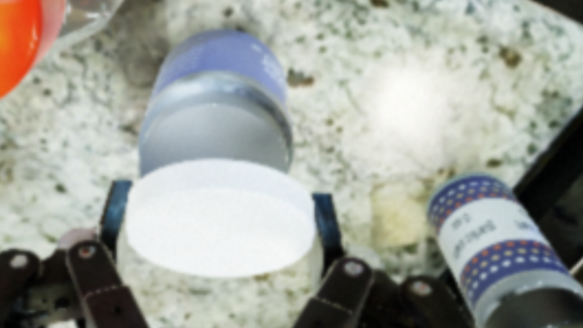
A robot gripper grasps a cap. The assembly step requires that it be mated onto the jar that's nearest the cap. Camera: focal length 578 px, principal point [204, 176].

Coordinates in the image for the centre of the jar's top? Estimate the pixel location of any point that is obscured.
[213, 172]
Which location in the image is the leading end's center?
[219, 211]
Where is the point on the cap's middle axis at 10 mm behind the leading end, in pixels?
[218, 236]
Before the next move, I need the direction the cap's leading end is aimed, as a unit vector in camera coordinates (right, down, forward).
[0.06, -0.84, 0.54]
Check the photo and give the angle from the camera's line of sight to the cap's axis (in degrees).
61
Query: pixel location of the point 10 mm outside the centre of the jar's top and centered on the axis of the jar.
[211, 186]
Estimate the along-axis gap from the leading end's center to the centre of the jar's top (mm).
25
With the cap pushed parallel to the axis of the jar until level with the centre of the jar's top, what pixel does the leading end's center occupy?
[221, 173]
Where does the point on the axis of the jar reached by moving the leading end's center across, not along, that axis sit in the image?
[210, 209]
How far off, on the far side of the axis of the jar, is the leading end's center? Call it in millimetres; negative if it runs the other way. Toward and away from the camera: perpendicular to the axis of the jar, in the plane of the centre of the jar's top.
0
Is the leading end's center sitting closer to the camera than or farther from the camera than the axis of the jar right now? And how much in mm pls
0 mm
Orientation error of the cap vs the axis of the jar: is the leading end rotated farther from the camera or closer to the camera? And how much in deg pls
25 deg closer
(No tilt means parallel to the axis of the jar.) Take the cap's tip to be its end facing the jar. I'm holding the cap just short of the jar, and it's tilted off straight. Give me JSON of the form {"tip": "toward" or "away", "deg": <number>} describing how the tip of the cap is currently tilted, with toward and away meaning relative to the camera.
{"tip": "toward", "deg": 25}
